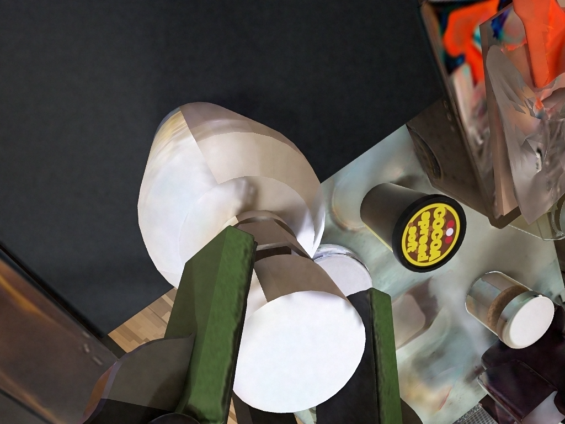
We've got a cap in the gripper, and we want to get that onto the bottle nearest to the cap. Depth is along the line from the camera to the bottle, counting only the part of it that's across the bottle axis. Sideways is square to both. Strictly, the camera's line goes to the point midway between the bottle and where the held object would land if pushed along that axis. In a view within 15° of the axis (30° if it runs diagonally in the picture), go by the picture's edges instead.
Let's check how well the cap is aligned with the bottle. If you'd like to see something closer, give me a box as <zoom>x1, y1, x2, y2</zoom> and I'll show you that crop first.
<zoom>170, 200, 350, 380</zoom>
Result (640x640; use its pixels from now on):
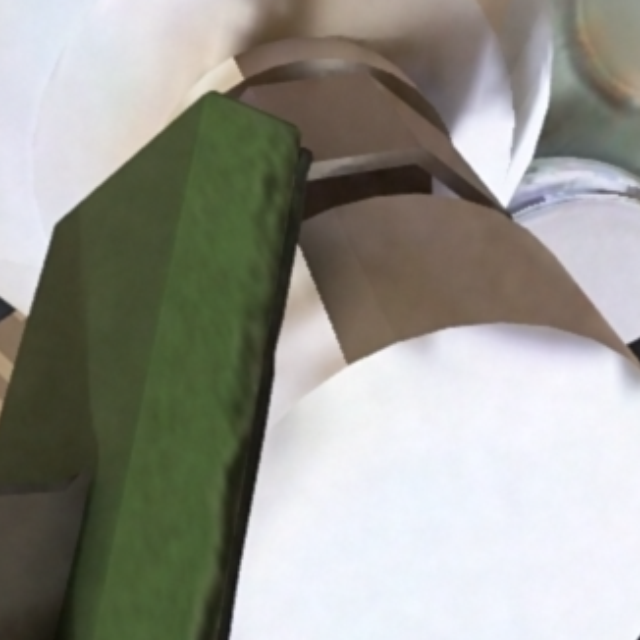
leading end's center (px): (387, 388)
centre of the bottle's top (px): (361, 301)
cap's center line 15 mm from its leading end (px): (444, 516)
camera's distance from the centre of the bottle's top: 10.5 cm
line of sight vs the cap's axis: 37°
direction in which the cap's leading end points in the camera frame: [-0.26, -0.32, 0.91]
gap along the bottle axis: 6 mm
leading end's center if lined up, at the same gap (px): (382, 342)
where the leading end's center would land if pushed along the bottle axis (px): (366, 345)
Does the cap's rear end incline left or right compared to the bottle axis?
left
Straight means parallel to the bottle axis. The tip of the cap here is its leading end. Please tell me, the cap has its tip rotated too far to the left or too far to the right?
Too far to the right.
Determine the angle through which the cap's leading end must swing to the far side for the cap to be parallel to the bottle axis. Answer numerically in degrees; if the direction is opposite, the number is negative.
-1
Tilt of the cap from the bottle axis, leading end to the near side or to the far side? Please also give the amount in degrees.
1° to the far side
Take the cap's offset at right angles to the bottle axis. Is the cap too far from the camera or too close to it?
Too far from the camera, by 4 mm.
